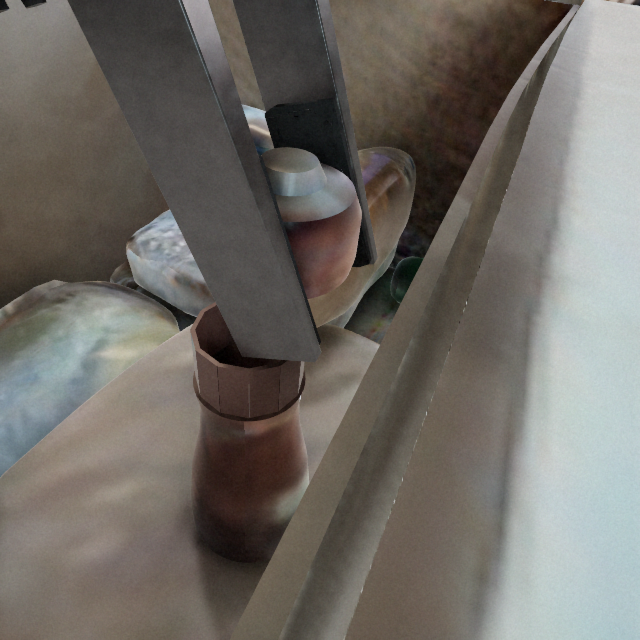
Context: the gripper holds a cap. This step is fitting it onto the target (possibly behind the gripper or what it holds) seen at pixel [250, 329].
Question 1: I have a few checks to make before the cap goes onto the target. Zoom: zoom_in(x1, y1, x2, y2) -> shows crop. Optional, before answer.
zoom_in(110, 70, 460, 420)
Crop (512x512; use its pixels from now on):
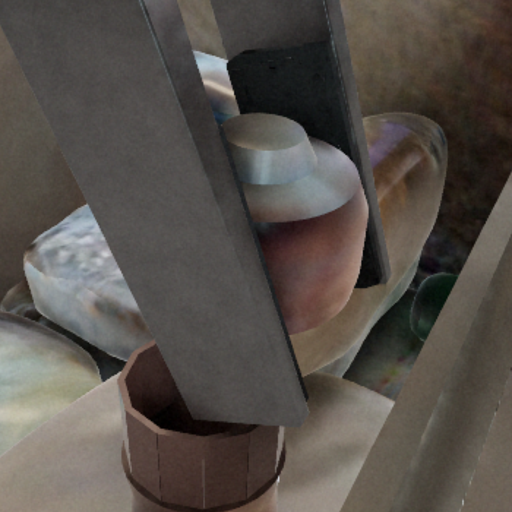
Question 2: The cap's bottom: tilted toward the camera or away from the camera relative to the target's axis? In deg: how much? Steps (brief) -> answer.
Bottom at [257, 275]
30 mm back along its center line: [262, 133]
If it were straight, that would be at [264, 132]
The difference has a component of 1.6 px toward the camera
At about 2.41 px/mm, that's 1.6 / 2.41 = 0.7 mm
Its rear end leans asin(0.7 / 30) = 1° that way, so its bottom points away from the camera
Answer: Away, 1°
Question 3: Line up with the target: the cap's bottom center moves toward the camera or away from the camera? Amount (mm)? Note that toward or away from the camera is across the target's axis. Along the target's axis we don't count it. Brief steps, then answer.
Bottom at [257, 275], target at [204, 379]
Gap along the axis ≈ 18.7 mm
Pushed straight on, it lands at [253, 347]
Its miss has a component of 32.9 px away from the camera
Scale that way ≈ 3.1 px/mm
Offset = 32.9 / 3.1 = 10.6 mm
Answer: Toward, 10.6 mm
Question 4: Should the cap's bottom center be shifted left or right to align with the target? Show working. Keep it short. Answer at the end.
Bottom at [257, 275], target at [204, 379]
Gap along the axis ≈ 18.7 mm
Pushed straight on, it lands at [253, 347]
Its miss has a component of 47.9 px right
Scale that way ≈ 4.76 px/mm
Offset = 47.9 / 4.76 = 10.1 mm
Answer: Left
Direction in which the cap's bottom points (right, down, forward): [-0.08, 0.74, 0.67]
